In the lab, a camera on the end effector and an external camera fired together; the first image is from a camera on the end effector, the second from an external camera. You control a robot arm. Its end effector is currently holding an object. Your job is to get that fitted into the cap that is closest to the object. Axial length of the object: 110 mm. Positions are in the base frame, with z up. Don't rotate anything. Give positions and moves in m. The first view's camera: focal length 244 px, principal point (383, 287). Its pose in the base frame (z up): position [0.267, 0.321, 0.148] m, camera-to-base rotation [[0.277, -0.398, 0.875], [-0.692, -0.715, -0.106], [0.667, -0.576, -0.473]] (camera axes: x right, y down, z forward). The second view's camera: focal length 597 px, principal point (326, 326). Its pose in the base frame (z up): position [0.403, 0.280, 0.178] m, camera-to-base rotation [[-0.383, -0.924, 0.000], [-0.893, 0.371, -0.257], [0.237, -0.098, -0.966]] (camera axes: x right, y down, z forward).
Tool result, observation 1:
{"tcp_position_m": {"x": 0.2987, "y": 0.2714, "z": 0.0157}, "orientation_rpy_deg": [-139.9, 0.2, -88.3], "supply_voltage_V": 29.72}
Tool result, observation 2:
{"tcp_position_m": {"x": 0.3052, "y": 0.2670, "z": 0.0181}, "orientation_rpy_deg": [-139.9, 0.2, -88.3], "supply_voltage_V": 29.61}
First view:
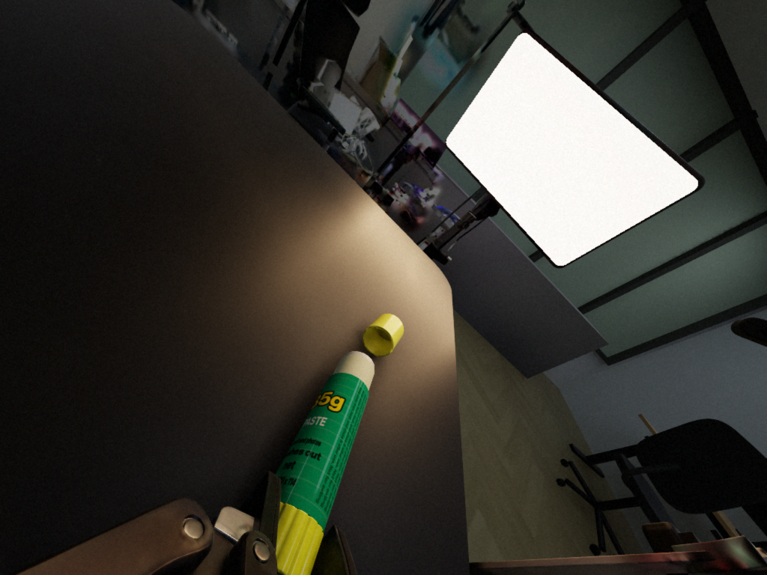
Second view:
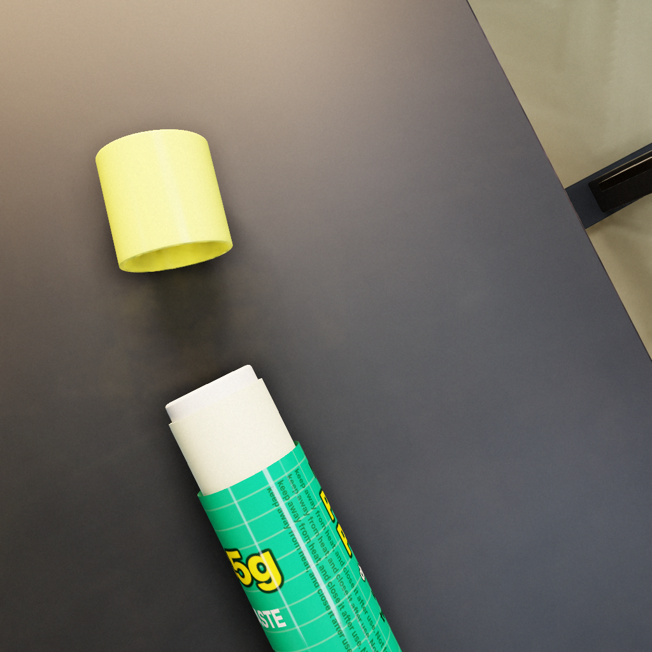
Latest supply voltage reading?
29.61 V
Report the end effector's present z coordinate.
0.0181
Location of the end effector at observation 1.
{"x": 0.2987, "y": 0.2714, "z": 0.0157}
